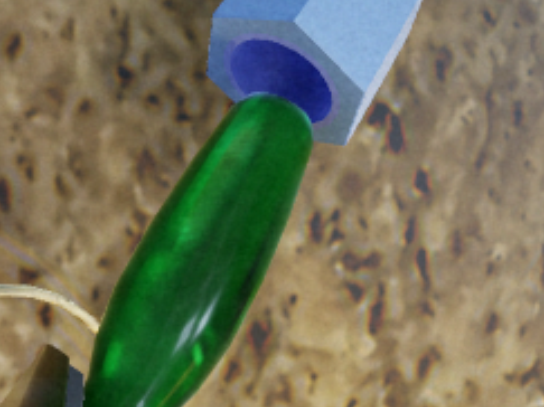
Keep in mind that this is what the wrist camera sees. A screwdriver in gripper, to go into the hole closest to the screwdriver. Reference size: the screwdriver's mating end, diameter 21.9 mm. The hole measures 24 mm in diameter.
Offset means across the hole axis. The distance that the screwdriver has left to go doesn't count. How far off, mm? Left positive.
-3.3 mm

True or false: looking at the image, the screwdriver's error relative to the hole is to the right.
True

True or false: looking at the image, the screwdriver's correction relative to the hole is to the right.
False

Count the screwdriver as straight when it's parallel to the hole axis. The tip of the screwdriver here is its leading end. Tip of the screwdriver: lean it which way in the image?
Right

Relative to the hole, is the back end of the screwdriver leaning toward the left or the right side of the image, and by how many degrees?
Toward the right side, 5 degrees
